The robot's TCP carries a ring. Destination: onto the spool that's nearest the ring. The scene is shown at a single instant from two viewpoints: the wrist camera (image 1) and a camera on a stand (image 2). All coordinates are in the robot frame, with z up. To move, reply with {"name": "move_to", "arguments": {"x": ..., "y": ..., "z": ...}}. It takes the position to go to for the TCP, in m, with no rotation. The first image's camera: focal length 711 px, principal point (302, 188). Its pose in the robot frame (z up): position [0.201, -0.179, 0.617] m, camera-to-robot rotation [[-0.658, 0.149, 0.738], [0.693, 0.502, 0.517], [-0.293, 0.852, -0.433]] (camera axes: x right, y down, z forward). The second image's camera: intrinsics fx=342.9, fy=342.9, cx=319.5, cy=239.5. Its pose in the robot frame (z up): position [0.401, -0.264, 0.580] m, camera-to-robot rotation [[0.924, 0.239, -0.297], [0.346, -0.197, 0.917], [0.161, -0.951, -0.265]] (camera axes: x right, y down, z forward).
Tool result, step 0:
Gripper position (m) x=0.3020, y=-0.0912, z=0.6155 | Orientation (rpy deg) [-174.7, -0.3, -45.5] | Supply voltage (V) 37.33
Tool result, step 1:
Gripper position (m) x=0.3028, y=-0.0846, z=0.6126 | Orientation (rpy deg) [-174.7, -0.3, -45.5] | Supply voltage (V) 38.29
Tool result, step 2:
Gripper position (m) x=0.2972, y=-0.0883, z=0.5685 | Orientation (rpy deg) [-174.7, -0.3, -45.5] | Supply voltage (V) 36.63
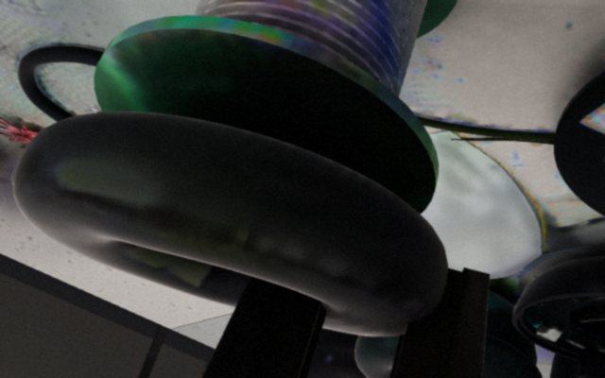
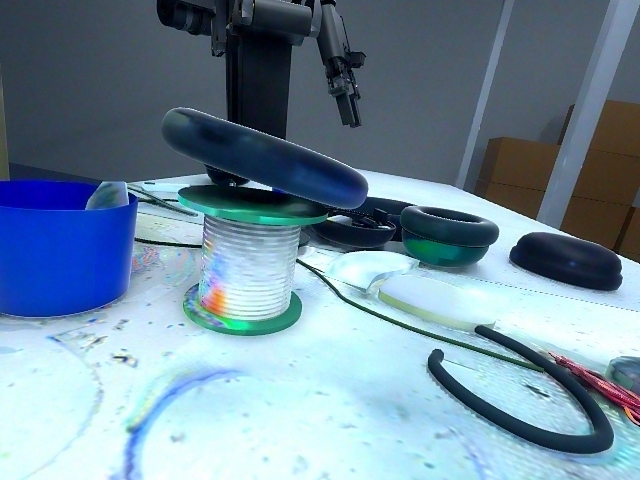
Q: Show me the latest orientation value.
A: [-174.7, -0.3, -45.5]
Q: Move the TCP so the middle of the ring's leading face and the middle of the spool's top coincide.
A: {"name": "move_to", "arguments": {"x": 0.2947, "y": -0.0899, "z": 0.5590}}
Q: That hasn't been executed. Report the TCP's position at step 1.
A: x=0.3028, y=-0.0846, z=0.6126
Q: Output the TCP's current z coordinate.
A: 0.5685 m
